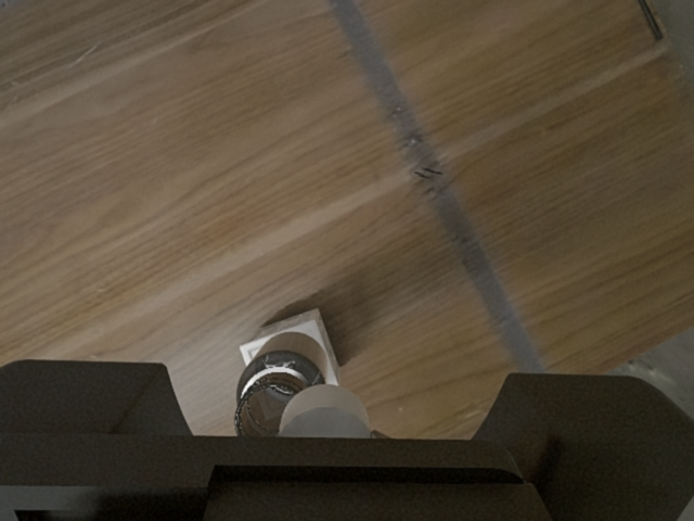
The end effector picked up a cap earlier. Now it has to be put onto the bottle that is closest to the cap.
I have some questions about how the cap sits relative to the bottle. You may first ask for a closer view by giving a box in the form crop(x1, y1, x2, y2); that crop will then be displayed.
crop(180, 181, 520, 521)
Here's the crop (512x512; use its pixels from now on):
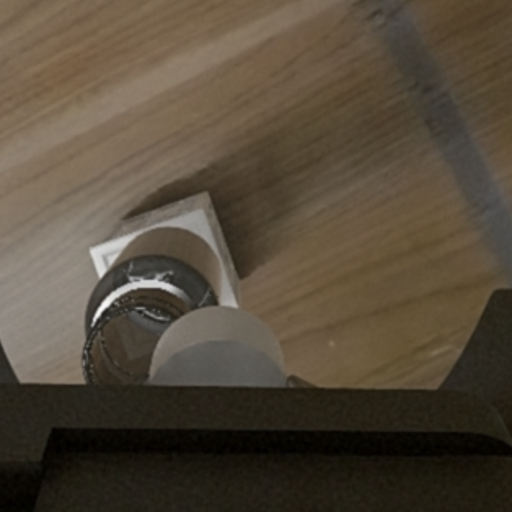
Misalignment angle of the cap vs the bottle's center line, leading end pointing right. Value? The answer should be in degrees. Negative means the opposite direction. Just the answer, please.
-2
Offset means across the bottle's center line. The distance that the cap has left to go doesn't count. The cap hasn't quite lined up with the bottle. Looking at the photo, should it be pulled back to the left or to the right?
It should be pulled back to the left.
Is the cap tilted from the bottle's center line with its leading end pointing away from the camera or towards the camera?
towards
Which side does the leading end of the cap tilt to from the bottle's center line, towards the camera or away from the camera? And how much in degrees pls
5° towards
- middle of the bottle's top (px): [139, 362]
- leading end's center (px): [218, 368]
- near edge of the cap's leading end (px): [231, 306]
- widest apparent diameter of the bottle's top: 117 px
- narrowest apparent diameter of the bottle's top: 114 px
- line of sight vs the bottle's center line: 26°
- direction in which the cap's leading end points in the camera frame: [-0.06, -0.11, 0.99]
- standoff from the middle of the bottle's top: 0.42 cm
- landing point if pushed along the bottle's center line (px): [218, 361]
